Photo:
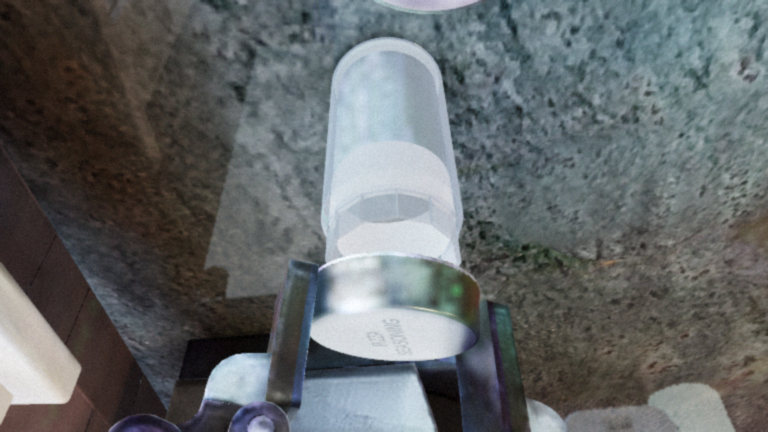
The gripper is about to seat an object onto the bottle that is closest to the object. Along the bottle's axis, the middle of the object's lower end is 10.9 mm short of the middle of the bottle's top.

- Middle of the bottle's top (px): [393, 261]
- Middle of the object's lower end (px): [395, 287]
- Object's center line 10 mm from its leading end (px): [393, 323]
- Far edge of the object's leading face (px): [397, 316]
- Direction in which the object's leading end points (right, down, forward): [0.06, -0.87, 0.50]
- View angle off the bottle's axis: 52°
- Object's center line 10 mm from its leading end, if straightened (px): [396, 319]
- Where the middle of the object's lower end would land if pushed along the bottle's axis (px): [393, 256]
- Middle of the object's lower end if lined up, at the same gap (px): [394, 292]
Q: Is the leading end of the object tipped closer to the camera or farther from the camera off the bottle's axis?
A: Closer
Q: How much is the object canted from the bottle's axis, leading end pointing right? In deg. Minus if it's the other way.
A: 5
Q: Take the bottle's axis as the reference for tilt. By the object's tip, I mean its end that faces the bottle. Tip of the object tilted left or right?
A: Right
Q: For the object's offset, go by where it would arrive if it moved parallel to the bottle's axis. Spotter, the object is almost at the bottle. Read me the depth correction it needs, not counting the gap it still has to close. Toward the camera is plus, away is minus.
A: -2 mm
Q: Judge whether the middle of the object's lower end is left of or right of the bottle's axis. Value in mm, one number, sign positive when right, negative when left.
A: 0
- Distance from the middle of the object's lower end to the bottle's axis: 2 mm
